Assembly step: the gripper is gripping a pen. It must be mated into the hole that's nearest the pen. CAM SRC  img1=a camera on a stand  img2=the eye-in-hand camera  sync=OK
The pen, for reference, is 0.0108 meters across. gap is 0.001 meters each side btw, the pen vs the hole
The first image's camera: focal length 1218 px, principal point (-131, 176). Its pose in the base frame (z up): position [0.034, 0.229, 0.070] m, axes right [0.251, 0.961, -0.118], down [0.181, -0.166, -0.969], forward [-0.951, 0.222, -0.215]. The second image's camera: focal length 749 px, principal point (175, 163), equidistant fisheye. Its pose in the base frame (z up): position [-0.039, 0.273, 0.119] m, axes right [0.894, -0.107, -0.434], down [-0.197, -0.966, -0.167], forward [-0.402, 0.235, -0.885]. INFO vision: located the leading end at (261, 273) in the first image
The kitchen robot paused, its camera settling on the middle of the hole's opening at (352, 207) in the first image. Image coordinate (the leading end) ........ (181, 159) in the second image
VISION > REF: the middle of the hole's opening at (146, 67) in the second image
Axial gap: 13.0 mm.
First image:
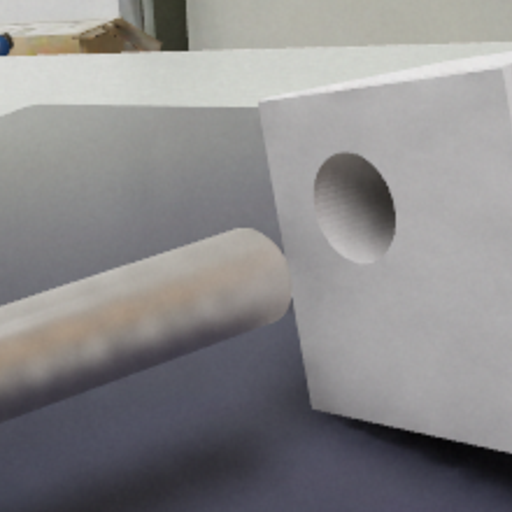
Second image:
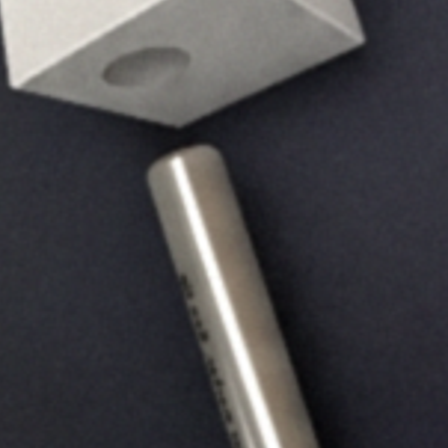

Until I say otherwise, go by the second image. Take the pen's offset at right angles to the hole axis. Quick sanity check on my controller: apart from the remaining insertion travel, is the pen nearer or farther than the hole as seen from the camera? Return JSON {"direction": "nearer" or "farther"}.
{"direction": "farther"}

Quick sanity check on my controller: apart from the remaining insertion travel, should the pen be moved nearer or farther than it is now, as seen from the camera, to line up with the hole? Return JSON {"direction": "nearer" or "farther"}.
{"direction": "nearer"}

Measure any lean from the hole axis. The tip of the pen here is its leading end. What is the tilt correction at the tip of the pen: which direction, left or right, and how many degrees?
Right, 5°
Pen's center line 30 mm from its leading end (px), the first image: (32, 352)
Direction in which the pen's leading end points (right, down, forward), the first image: [0.89, -0.23, 0.40]
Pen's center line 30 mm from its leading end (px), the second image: (249, 365)
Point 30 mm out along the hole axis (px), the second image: (193, 276)
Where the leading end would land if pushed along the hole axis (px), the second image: (163, 76)
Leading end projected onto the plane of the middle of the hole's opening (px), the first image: (355, 248)
